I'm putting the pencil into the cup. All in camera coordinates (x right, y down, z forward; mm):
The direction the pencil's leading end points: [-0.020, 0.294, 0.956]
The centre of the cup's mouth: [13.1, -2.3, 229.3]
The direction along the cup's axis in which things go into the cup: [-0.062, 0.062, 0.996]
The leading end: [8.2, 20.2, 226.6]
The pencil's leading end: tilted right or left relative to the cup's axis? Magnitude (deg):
2° right
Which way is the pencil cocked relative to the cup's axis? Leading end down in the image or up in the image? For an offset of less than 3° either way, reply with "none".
down
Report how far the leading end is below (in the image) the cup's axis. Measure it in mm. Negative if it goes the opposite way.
22.7
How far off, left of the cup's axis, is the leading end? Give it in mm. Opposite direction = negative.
4.9
